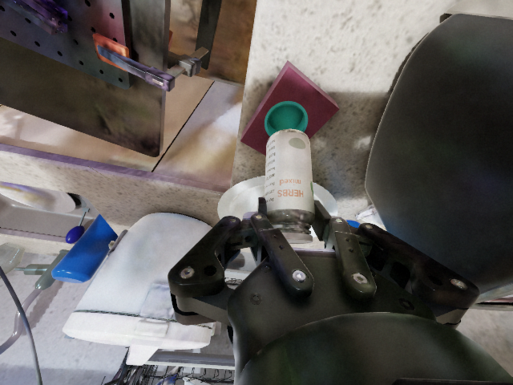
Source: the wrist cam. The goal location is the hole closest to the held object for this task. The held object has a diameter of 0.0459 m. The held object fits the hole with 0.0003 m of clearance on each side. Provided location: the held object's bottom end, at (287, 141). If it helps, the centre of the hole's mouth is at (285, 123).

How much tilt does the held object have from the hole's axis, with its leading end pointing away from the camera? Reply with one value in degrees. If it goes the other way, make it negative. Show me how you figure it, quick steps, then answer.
Leading end at (287, 141)
50 mm back along its center line: (288, 183)
If it were straight, that would be at (290, 172)
The difference has a component of 13.0 px away from the camera
At about 0.76 px/mm, that's 13.0 / 0.76 = 17.1 mm
Its rear end leans asin(17.1 / 50) = 20° that way, so its leading end points toward the camera
Answer: -20

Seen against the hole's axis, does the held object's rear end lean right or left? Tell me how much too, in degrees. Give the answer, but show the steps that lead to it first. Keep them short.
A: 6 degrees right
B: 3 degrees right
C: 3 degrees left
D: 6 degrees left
Leading end at (287, 141)
50 mm back along its center line: (288, 183)
If it were straight, that would be at (290, 172)
The difference has a component of 3.1 px left
At about 1.08 px/mm, that's 3.1 / 1.08 = 2.9 mm
Its rear end leans asin(2.9 / 50) = 3° that way, so its leading end points right
Answer: C

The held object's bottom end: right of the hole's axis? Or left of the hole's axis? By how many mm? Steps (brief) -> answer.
Leading end at (287, 141), hole at (285, 123)
Gap along the axis ≈ 39.9 mm
Pushed straight in, it lands at (286, 123)
Its miss has a component of 0.2 px right
Scale that way ≈ 0.83 px/mm
Offset = 0.2 / 0.83 = 0.2 mm
Answer: right, 0.2 mm
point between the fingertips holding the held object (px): (286, 206)
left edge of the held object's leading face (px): (267, 143)
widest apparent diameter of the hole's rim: 39 px
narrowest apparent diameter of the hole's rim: 35 px
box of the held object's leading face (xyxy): [267, 127, 308, 153]
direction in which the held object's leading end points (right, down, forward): [0.05, -0.93, 0.36]
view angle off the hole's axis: 27 degrees
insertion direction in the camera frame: [0.07, -0.75, 0.66]
